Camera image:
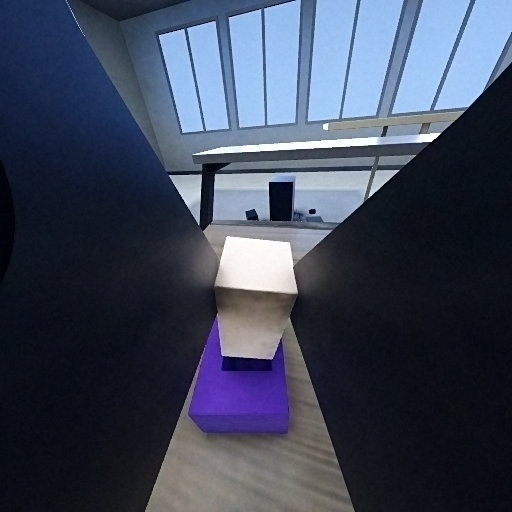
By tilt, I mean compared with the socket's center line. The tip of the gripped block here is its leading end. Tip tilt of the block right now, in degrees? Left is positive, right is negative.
+8°
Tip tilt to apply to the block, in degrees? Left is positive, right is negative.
-8°
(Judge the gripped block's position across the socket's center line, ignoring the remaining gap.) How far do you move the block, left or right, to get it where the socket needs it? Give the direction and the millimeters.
2.3 mm left
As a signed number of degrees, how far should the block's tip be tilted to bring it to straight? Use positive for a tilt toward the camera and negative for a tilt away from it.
+9°
